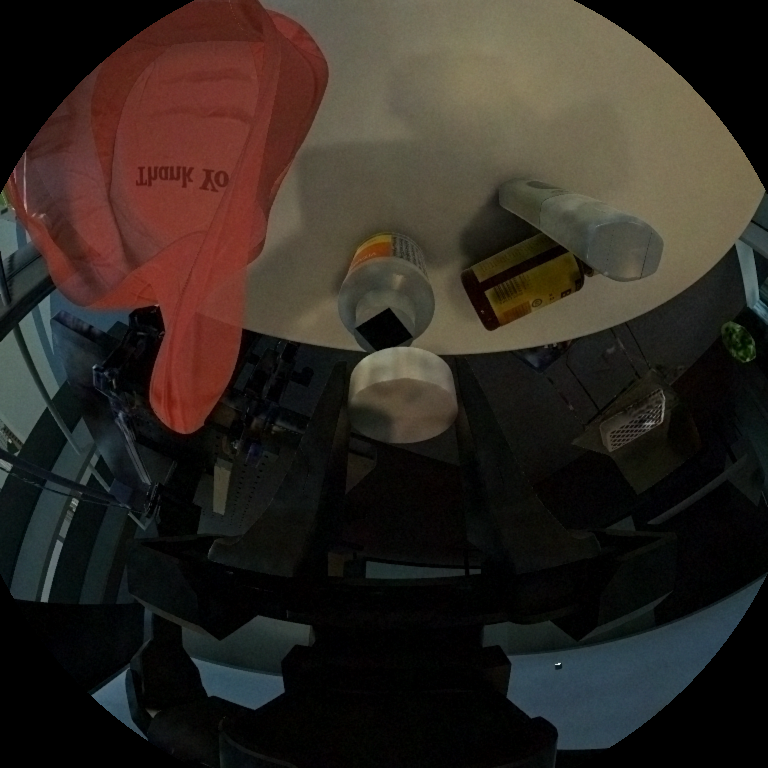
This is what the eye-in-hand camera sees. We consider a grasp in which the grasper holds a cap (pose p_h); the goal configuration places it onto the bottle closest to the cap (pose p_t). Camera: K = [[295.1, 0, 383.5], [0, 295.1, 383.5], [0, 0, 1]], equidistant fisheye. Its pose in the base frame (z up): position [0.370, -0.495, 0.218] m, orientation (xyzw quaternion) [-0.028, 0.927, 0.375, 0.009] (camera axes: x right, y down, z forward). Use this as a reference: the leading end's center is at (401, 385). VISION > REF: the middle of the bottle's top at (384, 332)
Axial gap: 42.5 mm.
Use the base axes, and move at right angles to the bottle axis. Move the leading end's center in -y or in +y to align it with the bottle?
+y
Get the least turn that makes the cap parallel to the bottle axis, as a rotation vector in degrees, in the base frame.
[5, 1, 0]
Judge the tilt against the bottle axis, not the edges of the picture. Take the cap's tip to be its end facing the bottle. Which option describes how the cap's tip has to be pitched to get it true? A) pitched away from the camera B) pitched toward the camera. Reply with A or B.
A
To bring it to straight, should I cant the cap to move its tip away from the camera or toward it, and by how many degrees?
Tip away from the camera, 4.8°
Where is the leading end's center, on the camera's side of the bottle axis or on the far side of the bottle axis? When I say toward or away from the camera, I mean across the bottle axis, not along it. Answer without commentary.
Camera's side
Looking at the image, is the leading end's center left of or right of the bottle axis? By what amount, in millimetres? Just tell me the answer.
Right, 8.3 mm
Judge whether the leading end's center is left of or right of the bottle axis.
Right
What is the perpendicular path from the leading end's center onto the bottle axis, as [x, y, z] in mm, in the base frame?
[8.1, 5.0, 0.0]
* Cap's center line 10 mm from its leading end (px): (402, 406)
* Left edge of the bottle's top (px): (353, 332)
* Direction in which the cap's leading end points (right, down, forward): [0.02, -0.75, 0.66]
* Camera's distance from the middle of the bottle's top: 14.9 cm
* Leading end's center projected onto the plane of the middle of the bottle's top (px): (401, 325)
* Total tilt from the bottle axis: 5.0 deg
